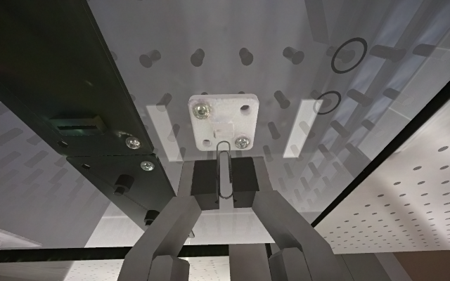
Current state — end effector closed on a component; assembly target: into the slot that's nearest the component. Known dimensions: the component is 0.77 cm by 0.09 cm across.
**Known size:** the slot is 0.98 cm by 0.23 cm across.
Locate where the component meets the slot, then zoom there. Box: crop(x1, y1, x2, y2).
crop(160, 80, 260, 180)
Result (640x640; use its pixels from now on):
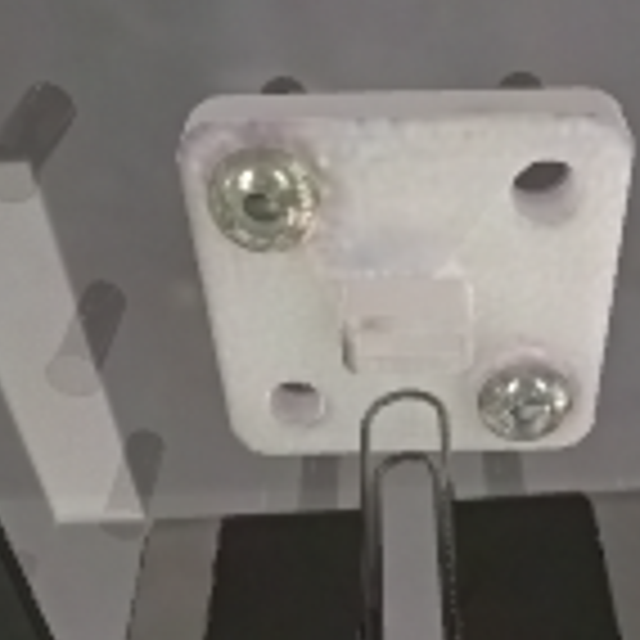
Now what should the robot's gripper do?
Twist the component 8 deg clockwise, as seen from its rear end. Shift the component 0.5 mm to the right and 0.8 mm nearer to the camera. Then push it straight in.
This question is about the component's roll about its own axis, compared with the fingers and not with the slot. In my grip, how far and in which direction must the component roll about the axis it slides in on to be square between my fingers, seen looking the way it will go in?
6° clockwise
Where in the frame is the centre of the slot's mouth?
(408,346)
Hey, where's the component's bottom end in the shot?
(403,391)
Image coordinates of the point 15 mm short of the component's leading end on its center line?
(408,520)
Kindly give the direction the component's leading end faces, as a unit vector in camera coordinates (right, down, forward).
[-0.04, -0.67, 0.74]
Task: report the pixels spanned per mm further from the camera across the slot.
8.4
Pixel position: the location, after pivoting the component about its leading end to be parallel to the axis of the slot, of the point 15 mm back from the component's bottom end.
(404,518)
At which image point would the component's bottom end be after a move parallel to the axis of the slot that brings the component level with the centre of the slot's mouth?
(402,352)
